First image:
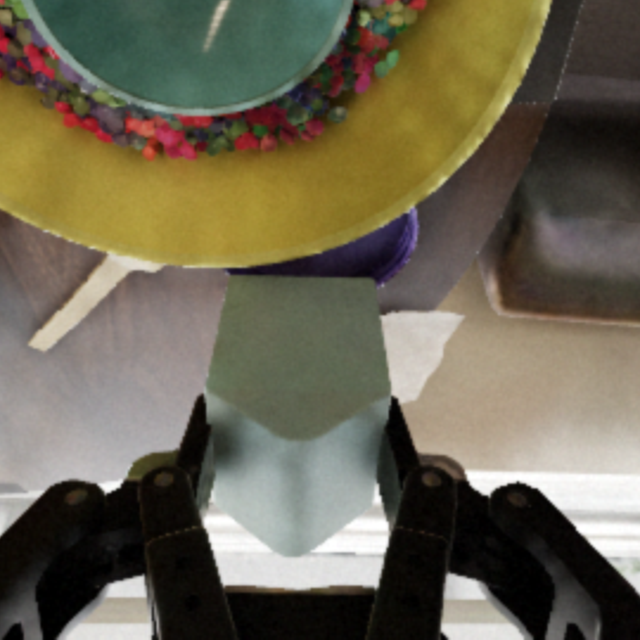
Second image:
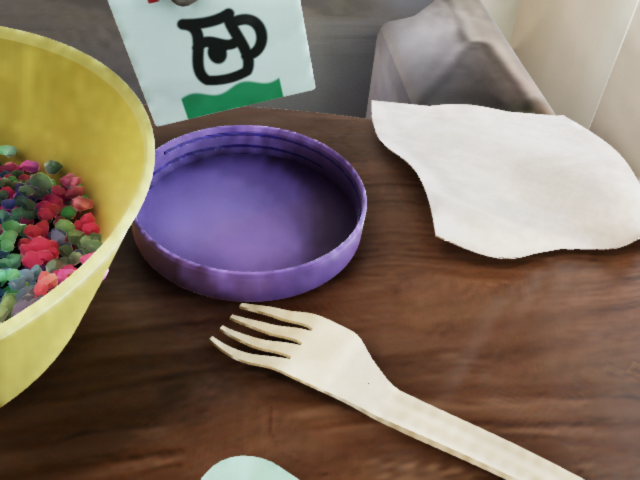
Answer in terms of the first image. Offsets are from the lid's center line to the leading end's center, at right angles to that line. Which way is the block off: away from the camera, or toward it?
toward
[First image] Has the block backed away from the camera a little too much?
No
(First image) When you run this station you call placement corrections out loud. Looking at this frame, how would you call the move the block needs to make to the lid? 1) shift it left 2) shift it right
2
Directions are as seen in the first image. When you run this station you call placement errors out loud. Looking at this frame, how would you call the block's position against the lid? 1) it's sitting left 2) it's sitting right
1
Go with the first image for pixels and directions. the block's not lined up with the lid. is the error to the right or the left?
to the left
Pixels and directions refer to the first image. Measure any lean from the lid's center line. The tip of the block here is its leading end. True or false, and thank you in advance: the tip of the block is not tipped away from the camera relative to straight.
False
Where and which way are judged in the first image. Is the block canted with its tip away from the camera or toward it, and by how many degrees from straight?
Tip away from the camera, 13°
